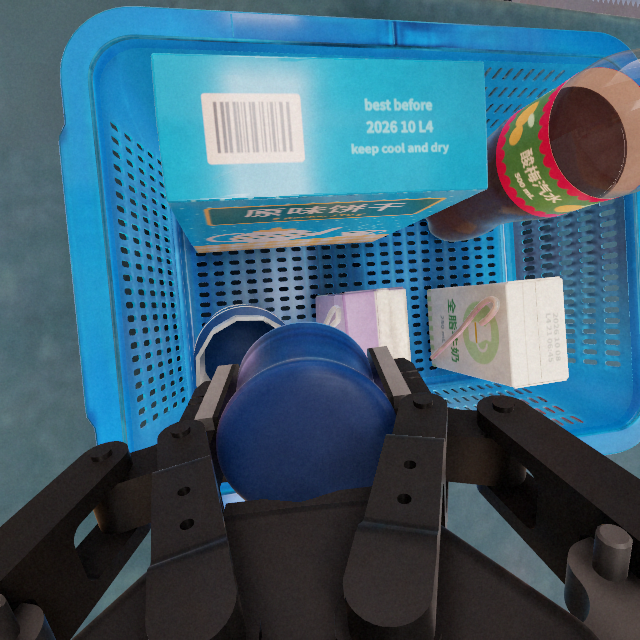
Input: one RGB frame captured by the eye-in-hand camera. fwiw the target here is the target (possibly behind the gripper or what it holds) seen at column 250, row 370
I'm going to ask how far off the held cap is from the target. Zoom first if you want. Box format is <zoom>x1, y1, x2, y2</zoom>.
<zoom>140, 270, 450, 580</zoom>
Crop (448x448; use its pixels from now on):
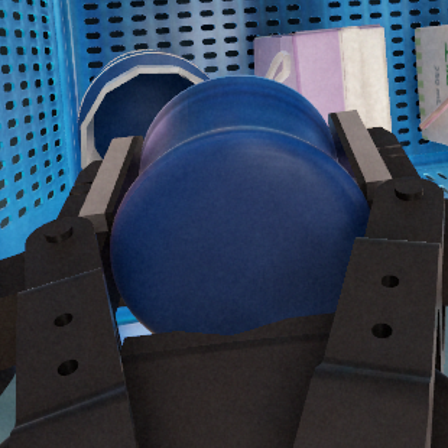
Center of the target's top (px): (160, 144)
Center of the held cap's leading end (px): (239, 167)
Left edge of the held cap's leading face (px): (140, 164)
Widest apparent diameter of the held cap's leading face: 195 px
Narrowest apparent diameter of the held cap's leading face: 175 px
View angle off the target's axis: 9 deg
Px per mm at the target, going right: 3.9
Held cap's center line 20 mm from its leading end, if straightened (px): (255, 183)
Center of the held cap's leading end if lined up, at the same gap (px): (163, 154)
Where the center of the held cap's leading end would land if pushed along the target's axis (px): (229, 156)
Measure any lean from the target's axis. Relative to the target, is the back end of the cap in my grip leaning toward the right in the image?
No
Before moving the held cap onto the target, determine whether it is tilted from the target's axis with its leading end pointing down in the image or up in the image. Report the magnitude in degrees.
17 deg up
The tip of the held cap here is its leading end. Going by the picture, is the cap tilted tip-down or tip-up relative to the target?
tip-up
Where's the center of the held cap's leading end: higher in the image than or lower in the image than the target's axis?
Lower
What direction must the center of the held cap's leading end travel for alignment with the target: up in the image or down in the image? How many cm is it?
0.37 cm up
